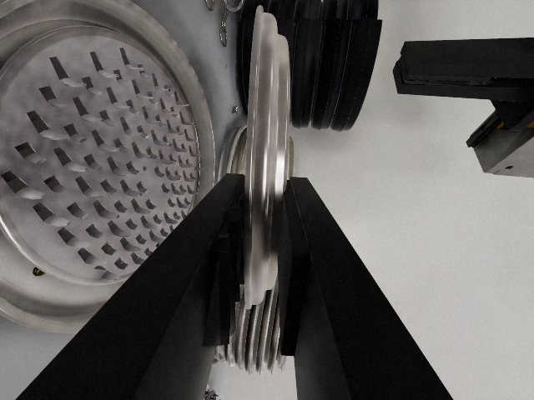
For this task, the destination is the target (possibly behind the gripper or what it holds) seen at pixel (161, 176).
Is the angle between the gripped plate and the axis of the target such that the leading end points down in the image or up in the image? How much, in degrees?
3° down
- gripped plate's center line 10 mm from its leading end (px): (270, 172)
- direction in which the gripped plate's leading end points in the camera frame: [-1.00, -0.04, -0.03]
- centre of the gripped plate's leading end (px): (254, 171)

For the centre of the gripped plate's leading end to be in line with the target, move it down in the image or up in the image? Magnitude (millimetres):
8 mm down

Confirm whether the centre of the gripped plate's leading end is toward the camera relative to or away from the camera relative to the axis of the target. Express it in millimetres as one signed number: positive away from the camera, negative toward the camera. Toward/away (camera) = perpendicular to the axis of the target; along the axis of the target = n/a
25

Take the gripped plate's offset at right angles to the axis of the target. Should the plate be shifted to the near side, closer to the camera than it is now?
Yes

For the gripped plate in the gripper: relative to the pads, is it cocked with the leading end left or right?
left
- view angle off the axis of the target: 55°
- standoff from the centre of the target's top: 45 mm

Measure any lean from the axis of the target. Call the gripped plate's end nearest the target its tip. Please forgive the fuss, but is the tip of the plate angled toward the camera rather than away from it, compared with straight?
Yes

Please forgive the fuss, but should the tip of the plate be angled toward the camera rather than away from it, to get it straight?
No
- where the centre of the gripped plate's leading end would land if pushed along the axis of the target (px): (187, 164)
